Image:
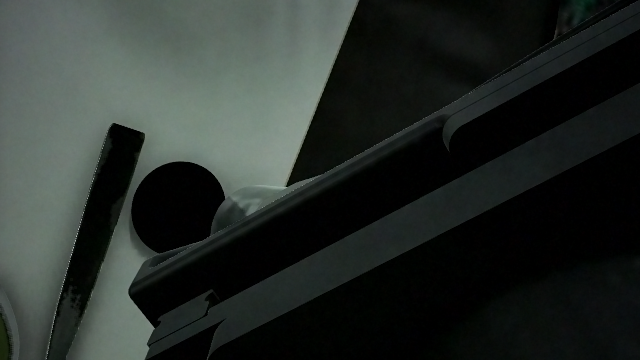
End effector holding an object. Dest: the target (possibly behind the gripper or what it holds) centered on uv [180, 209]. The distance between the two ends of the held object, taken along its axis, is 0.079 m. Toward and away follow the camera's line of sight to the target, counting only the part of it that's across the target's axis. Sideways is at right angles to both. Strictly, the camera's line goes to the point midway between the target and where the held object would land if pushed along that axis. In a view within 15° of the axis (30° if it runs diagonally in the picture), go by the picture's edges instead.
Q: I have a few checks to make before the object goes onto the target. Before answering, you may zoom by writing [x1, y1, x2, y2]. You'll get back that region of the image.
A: [90, 60, 390, 360]
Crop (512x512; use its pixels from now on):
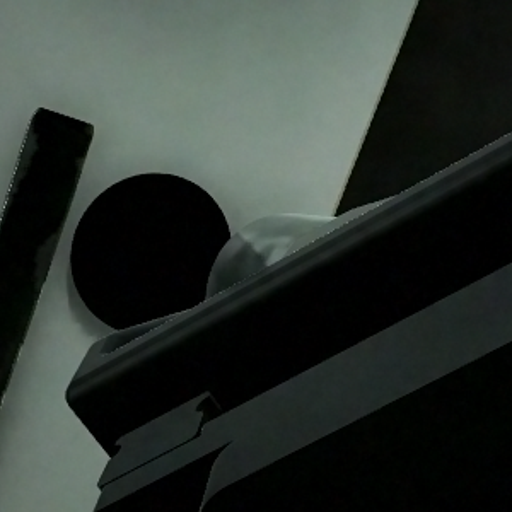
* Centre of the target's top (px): (154, 255)
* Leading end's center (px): (285, 296)
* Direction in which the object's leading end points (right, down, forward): [-0.48, -0.03, 0.88]
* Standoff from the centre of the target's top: 20.5 mm
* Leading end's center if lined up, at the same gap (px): (190, 272)
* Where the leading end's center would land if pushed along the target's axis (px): (244, 278)
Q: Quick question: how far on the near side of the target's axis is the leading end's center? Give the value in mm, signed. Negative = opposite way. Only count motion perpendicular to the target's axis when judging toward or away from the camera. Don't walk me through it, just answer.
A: -19.8
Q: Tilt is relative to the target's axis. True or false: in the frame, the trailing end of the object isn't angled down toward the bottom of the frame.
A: True
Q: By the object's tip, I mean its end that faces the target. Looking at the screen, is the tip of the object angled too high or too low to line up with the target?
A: Too low
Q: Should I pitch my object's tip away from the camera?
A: No.
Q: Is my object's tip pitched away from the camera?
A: Yes.
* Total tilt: 5°
